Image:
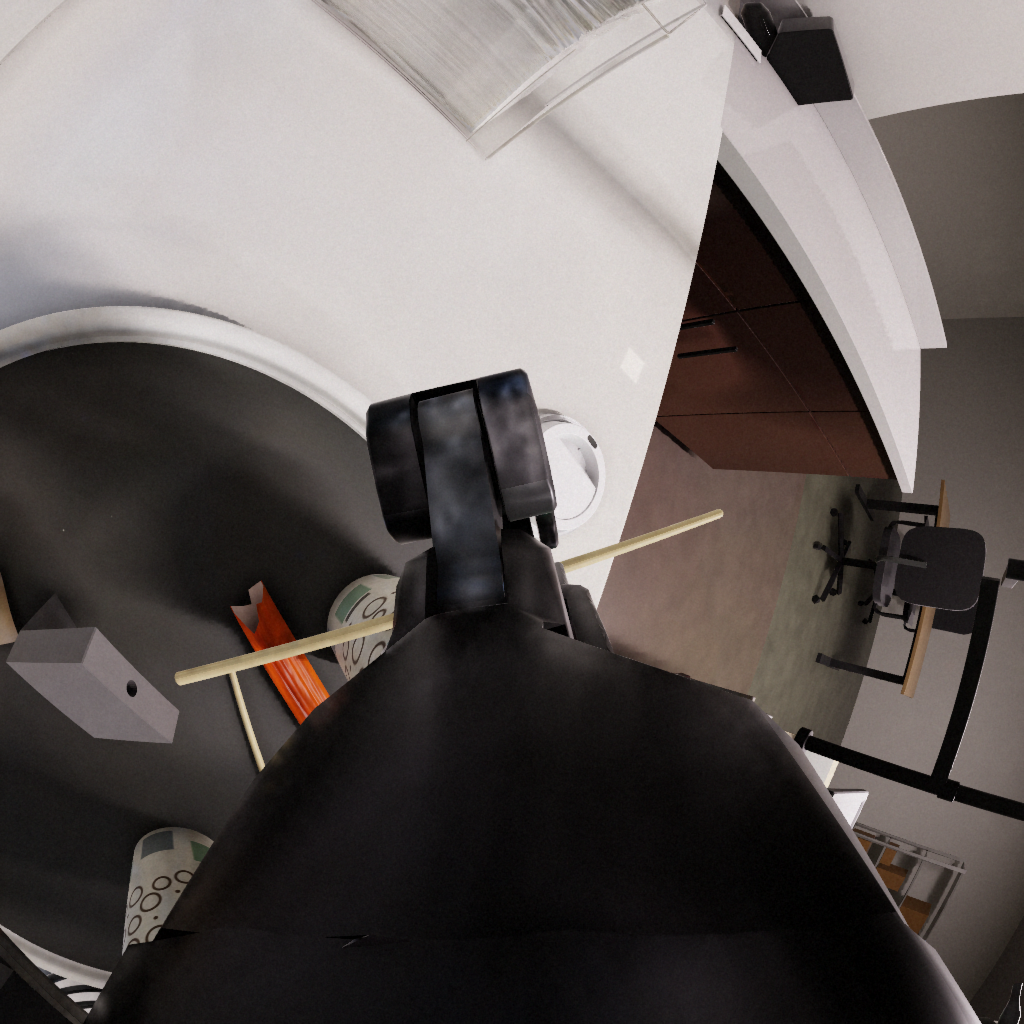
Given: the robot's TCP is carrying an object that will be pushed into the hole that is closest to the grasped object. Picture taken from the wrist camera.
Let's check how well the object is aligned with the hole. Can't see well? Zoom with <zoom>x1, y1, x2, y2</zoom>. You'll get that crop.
<zoom>80, 630, 250, 800</zoom>
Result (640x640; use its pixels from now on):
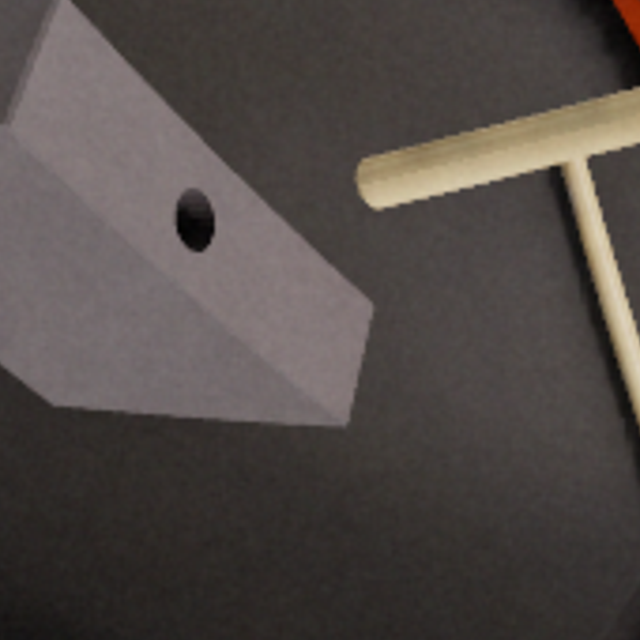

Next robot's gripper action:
Tilt the object's tail end 11 deg down in the image and 10 deg closer to the camera, pivoting on its leading end. Move the object 3.2 mm down in the image and 1.4 mm closer to the camera. Then guide it straight in.

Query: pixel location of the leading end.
(366, 185)

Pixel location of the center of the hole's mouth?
(195, 220)

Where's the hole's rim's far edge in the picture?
(214, 220)

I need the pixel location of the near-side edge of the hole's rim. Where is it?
(175, 220)

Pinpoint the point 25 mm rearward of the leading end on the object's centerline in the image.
(596, 126)

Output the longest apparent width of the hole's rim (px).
65 px

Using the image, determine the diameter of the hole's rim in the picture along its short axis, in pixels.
39 px

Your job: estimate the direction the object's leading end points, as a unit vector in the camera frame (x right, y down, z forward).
[-0.93, 0.26, -0.26]

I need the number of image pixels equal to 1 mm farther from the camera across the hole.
6.4

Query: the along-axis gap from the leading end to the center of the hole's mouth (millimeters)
21.5 mm

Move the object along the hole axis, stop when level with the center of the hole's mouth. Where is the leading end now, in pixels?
(201, 186)

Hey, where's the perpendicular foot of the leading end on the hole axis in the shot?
(360, 220)

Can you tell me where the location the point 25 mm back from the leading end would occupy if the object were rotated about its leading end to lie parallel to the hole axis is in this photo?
(586, 178)
